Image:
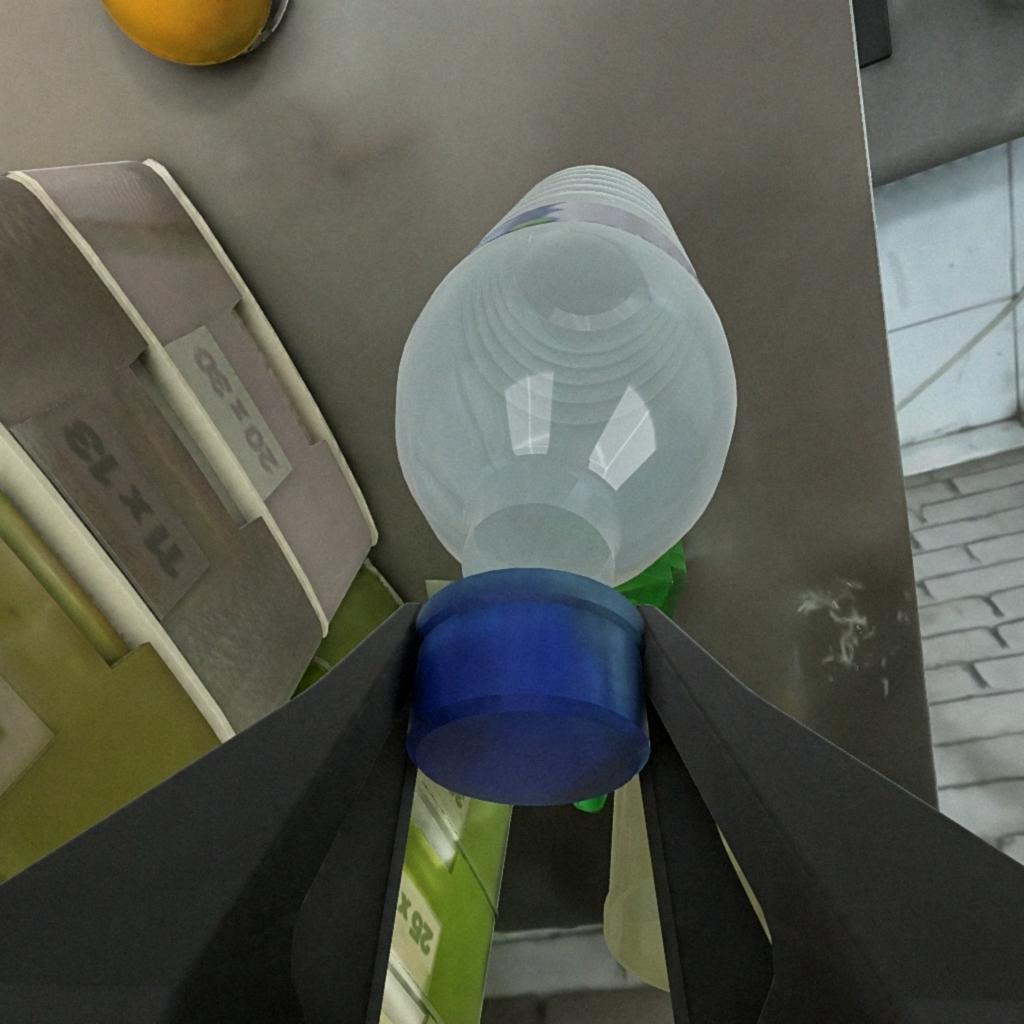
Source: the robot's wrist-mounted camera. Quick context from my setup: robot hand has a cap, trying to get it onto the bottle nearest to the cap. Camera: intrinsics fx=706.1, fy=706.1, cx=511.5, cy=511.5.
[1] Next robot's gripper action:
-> Swing the cap's tail end 6° left and 17° to the near side, pivoting on its leading end. Shift the cap 3.5 mm to the near side. Then guide it straight on.
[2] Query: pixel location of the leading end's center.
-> (529, 638)
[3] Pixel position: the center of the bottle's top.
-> (537, 570)
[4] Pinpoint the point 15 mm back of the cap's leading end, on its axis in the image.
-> (527, 729)
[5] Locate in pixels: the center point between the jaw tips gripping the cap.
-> (528, 633)
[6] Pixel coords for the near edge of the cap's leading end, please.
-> (544, 568)
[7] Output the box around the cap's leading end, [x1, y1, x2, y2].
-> [416, 567, 644, 694]
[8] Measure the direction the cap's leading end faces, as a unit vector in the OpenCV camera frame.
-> [0.03, -0.73, 0.68]
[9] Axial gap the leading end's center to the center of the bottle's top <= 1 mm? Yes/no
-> No
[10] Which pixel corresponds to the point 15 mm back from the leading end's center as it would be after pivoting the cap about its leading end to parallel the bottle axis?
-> (518, 709)
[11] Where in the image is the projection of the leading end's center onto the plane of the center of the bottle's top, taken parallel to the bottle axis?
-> (537, 587)
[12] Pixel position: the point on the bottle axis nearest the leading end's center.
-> (529, 620)
